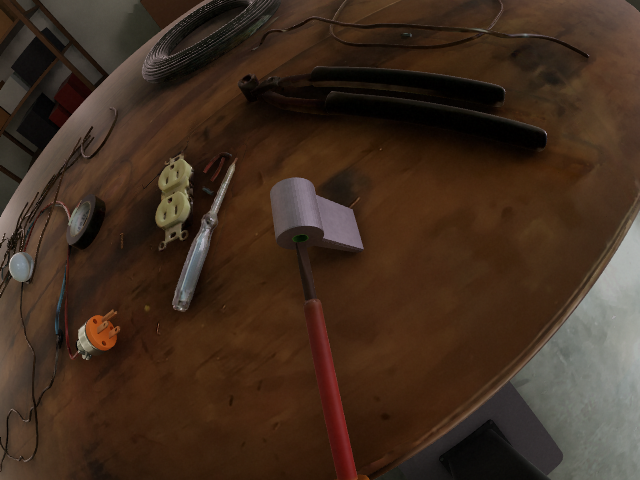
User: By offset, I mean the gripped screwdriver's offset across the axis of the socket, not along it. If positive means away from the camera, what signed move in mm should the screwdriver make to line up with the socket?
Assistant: -2.9 mm
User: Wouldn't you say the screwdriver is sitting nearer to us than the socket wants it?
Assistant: No
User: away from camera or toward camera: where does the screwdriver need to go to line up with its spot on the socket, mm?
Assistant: toward camera, 2.9 mm
